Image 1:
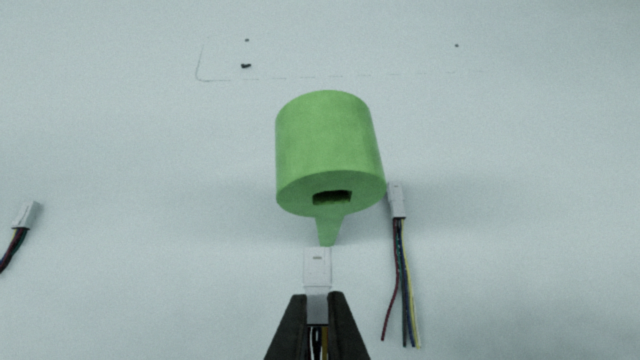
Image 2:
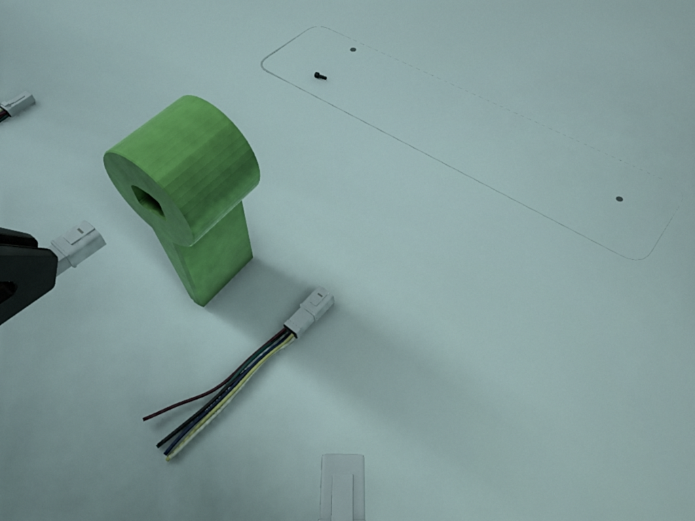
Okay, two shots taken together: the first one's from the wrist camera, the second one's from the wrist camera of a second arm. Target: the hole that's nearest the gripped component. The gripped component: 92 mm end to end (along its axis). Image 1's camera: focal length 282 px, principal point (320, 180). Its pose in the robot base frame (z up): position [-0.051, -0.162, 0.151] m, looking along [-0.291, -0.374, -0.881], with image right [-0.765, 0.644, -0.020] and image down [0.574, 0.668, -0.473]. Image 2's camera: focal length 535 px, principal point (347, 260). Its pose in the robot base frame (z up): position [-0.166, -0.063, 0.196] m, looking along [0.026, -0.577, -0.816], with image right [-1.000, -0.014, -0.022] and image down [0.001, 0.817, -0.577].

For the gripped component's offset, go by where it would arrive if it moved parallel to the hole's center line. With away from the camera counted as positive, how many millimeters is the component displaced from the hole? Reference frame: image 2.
7.3 mm
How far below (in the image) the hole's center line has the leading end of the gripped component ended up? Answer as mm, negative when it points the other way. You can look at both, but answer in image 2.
-3.8
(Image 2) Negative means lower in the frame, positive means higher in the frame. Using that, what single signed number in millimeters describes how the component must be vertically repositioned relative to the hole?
-3.8 mm
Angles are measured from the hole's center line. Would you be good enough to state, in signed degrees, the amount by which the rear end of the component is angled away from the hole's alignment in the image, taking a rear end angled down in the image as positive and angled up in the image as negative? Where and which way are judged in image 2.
-6°
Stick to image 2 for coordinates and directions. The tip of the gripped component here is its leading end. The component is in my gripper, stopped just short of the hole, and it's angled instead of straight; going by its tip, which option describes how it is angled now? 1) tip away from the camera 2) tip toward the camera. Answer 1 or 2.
2
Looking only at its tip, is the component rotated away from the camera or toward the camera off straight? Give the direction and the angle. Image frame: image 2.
Toward the camera, 5°
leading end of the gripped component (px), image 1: (317, 249)
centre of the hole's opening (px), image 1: (331, 197)
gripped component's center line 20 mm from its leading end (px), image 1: (315, 304)
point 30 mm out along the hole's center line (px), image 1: (340, 271)
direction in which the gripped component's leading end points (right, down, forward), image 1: [0.04, -0.88, 0.48]
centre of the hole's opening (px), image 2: (148, 202)
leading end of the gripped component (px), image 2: (95, 231)
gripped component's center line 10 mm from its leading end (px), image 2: (71, 246)
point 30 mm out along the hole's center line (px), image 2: (84, 254)
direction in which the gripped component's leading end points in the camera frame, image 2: [0.68, -0.60, 0.42]
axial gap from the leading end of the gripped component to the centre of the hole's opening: 20.1 mm
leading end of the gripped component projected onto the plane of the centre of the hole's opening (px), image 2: (136, 197)
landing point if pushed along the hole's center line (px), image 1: (313, 202)
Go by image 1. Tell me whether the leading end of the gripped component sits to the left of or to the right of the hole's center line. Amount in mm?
7.9 mm left
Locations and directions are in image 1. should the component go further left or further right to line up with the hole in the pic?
further right
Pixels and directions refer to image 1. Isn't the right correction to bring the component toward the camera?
Yes
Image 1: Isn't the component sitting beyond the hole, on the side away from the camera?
Yes
